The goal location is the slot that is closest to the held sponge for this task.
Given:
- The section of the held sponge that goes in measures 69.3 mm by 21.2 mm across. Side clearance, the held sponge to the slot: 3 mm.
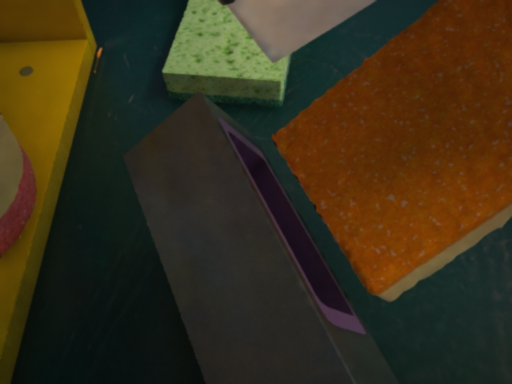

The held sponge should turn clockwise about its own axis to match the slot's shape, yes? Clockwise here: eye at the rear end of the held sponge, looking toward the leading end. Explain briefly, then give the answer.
Across its leading end, its midline runs from x=281, y=148 to x=377, y=300
Matched to the slot, that would run from x=282, y=149 to x=376, y=300
So it's rolled about 2° anticlockwise
Answer: yes
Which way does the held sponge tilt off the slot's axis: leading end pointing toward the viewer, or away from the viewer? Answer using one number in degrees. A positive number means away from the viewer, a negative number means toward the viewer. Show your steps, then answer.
If it were straight, the held sponge would be seen about 80° from end-on
It's seen about 81° from end-on
Its rear end leans 81 - 80 = 1° away from the viewer, so its leading end points toward the viewer
Answer: -1
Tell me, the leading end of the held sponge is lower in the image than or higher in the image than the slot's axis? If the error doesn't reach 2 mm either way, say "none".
lower
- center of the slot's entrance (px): x=287, y=218
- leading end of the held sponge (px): x=324, y=216
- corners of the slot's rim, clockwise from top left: x=225, y=128, x=263, y=158, x=355, y=318, x=320, y=303
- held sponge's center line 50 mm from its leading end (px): x=449, y=124
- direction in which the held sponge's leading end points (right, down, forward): [-0.77, 0.60, 0.23]
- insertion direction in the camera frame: [-0.76, 0.60, 0.24]
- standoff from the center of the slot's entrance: 10.3 mm
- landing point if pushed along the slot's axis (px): x=300, y=234
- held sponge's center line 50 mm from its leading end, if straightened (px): x=449, y=124
